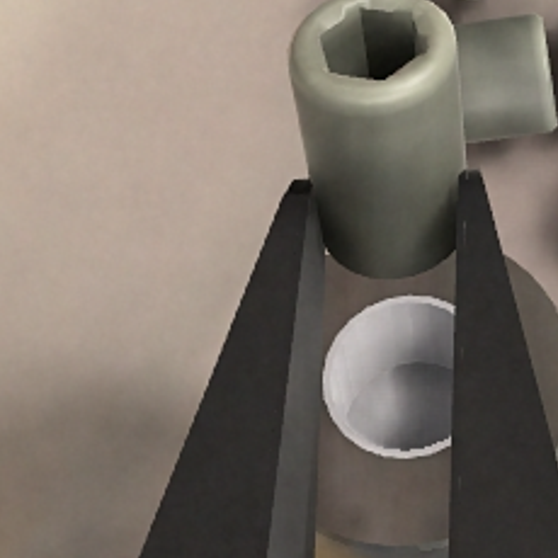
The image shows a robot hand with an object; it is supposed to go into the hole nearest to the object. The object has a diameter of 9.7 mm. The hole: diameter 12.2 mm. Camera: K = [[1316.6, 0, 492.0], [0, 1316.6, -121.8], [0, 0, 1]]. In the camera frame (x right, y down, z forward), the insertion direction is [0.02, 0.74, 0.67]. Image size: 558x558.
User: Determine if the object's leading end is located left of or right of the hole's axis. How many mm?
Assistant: right, 0.5 mm
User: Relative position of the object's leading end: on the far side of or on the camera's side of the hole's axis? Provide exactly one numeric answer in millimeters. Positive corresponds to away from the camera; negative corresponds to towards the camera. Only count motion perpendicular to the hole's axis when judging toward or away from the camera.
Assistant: -2.3
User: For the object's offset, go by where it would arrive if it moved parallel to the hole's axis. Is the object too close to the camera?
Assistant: Yes.
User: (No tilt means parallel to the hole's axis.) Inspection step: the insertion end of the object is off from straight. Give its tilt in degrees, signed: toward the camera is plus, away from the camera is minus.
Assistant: 5°
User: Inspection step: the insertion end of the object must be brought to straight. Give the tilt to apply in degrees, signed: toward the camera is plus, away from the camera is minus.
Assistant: -5°
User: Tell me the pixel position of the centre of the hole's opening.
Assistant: [408, 372]
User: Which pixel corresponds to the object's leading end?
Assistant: [395, 222]
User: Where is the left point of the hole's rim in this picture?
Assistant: [330, 386]
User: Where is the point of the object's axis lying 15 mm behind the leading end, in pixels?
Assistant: [373, 57]
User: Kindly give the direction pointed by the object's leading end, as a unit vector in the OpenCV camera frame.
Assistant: [0.04, 0.80, 0.60]
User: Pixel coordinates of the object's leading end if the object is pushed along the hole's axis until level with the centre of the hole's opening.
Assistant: [418, 399]
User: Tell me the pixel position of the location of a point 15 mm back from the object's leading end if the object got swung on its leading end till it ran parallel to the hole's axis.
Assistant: [376, 74]
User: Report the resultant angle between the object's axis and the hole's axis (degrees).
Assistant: 5°
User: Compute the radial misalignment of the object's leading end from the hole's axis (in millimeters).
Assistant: 2.4 mm
